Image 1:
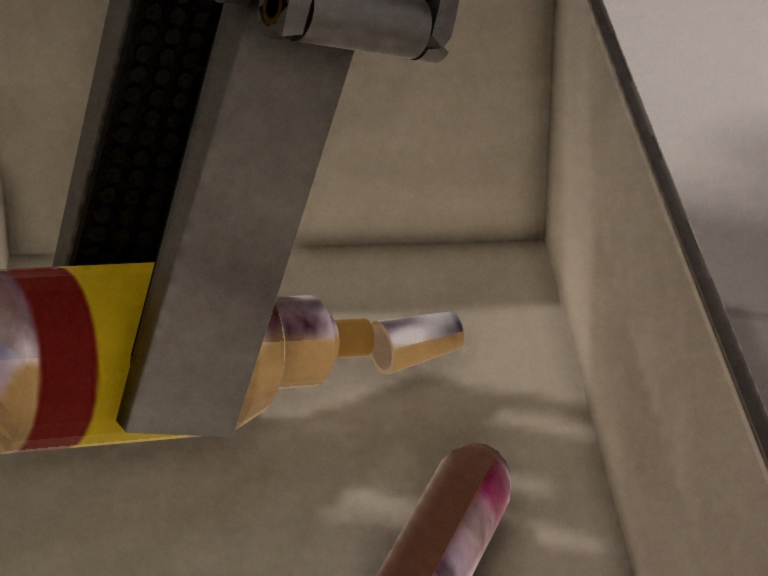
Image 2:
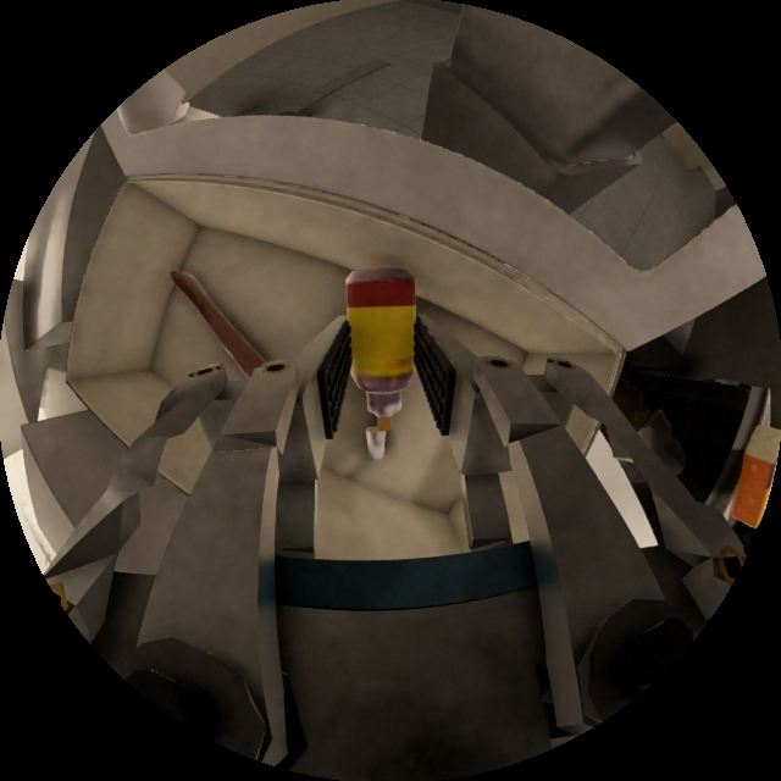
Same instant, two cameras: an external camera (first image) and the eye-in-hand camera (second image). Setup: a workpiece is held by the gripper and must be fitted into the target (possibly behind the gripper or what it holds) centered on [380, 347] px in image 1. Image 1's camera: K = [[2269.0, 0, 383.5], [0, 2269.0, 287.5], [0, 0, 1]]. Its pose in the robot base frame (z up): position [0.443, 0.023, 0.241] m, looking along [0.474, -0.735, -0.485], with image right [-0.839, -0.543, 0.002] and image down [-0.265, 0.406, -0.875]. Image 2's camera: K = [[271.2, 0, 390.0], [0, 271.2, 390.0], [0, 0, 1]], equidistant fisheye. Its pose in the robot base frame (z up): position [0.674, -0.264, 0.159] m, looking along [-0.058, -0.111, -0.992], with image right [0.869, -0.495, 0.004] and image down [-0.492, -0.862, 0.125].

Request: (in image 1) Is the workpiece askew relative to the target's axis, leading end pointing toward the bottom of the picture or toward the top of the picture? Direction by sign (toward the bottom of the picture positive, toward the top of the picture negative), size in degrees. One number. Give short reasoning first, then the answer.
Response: Leading end at (364, 337)
50 mm back along its center line: (130, 353)
If it were straight, that would be at (126, 392)
The difference has a component of 37.6 px toward the top of the picture
At about 5.42 px/mm, that's 37.6 / 5.42 = 6.9 mm
Its rear end leans asin(6.9 / 50) = 8° that way, so its leading end points toward the bottom of the picture
Answer: +8
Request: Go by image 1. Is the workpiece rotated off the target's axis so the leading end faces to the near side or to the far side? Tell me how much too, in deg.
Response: far side, 6°
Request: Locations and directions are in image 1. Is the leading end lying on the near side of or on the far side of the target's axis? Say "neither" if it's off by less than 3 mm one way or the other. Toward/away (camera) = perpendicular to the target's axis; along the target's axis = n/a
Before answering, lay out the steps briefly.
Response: Image 1: leading end at (364, 337), target at (380, 347)
Image 2: leading end at (385, 427), target at (375, 429)
Let g be the gap along the axis, d the offset away from image 1's camera, and s the offset downward in image 1
s ≈ -2.7 mm
In image 1 it looks 2.6 mm out along the axis: 0.91 g + 0.42 d = 2.6
In image 2 it looks 5.1 mm across the axis (right is positive): 0.87 d - 0.49 s = 5.1
Solving: g = 0.9 mm, d = 4.3 mm
Answer: far side
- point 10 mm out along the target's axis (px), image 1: (334, 358)
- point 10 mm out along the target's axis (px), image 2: (375, 411)
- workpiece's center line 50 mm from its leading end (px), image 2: (381, 334)
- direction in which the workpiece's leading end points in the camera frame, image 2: [0.02, 0.94, 0.33]
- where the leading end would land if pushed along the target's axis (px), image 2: (385, 429)
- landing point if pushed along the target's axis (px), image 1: (368, 336)
